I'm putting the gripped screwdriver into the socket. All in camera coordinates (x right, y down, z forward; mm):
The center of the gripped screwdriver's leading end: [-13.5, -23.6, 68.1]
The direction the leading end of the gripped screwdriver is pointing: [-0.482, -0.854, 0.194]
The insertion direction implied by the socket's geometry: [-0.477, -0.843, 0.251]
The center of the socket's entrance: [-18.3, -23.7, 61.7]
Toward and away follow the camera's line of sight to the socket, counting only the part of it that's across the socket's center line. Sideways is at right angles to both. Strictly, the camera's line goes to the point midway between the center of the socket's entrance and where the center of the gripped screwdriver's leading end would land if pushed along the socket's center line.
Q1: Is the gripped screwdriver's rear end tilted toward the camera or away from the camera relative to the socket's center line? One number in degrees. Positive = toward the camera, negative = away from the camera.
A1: -3
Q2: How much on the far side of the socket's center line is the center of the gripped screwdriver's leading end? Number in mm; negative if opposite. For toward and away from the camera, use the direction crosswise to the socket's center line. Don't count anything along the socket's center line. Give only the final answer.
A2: 6.7
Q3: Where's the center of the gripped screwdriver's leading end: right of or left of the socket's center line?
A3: right
